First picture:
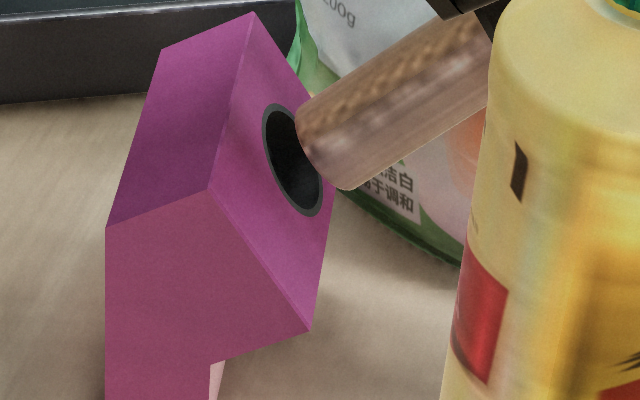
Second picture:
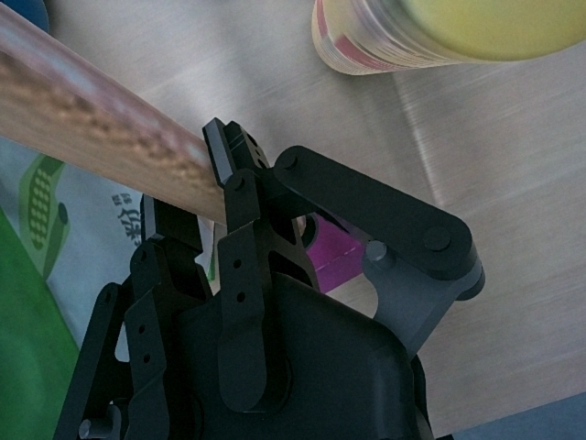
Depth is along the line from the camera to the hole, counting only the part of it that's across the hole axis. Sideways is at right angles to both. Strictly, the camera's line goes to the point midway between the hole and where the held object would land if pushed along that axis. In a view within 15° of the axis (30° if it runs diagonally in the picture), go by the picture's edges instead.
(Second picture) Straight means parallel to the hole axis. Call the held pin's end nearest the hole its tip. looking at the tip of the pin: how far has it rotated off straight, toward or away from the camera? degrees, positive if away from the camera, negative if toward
+9°
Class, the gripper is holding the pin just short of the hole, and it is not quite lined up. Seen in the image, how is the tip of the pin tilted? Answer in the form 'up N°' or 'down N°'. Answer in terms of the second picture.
up 7°
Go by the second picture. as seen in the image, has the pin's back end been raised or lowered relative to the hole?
it's been lowered.
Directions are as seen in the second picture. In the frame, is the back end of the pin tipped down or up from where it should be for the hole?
down
